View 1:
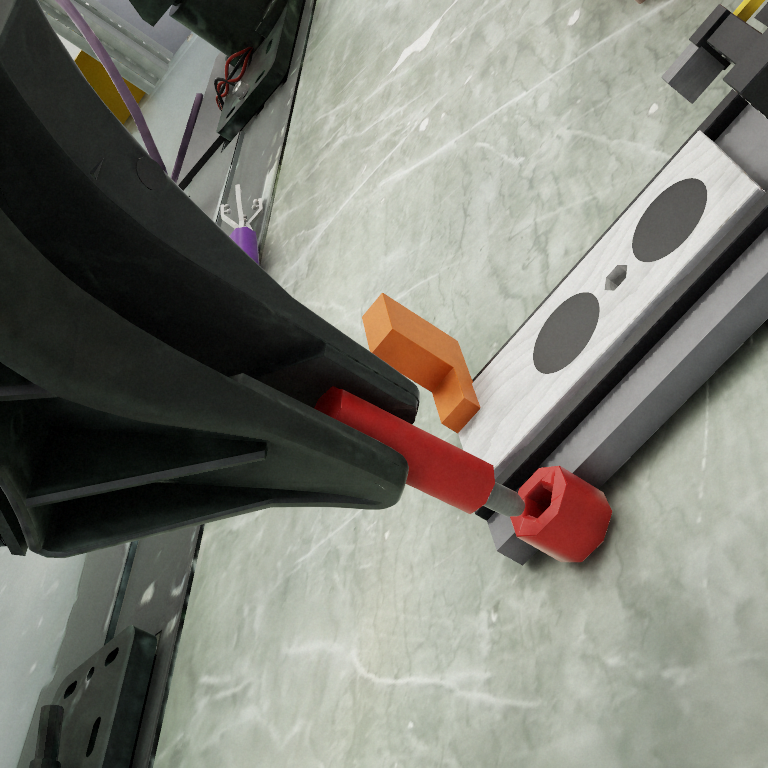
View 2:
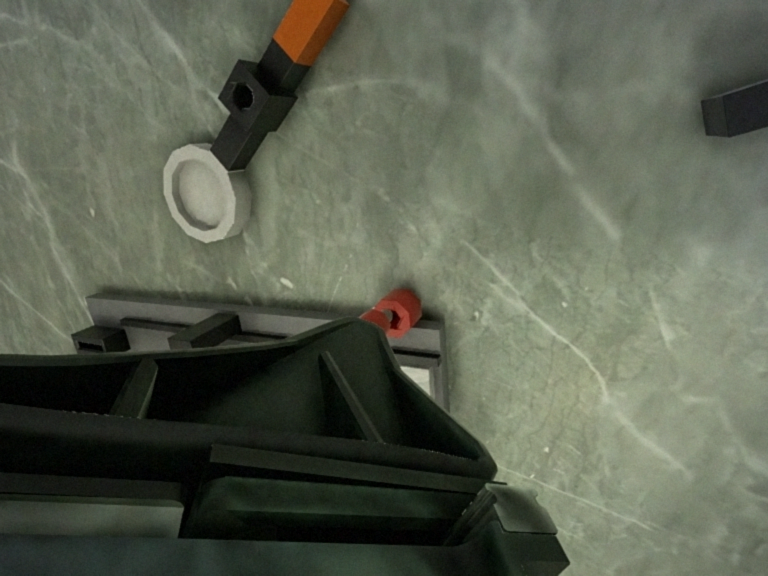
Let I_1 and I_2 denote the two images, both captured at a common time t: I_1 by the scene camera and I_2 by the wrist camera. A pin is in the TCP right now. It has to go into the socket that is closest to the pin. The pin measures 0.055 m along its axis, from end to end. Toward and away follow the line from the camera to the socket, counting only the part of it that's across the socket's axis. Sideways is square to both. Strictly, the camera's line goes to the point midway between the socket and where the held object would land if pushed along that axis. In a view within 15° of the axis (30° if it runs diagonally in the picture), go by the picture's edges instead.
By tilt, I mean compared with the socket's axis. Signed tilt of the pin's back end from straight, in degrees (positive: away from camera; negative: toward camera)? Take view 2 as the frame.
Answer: -4°
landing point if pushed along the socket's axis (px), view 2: [393, 309]
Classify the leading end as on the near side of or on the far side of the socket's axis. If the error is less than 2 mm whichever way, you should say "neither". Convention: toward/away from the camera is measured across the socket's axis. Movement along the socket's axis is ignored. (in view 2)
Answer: near side
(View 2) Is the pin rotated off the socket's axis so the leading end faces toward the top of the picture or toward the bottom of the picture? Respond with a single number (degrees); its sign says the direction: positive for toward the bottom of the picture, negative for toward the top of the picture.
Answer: 1
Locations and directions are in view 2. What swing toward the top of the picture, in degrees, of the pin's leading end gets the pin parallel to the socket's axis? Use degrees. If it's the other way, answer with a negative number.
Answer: 1
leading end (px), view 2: [388, 313]
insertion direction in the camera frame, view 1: [0.78, 0.47, 0.41]
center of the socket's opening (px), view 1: [537, 500]
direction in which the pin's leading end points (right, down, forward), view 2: [0.39, -0.26, 0.88]
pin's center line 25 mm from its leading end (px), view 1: [435, 467]
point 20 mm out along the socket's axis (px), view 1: [473, 462]
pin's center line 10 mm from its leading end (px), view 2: [379, 321]
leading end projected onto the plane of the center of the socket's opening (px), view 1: [537, 518]
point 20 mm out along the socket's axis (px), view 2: [370, 338]
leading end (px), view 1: [520, 508]
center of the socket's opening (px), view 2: [390, 319]
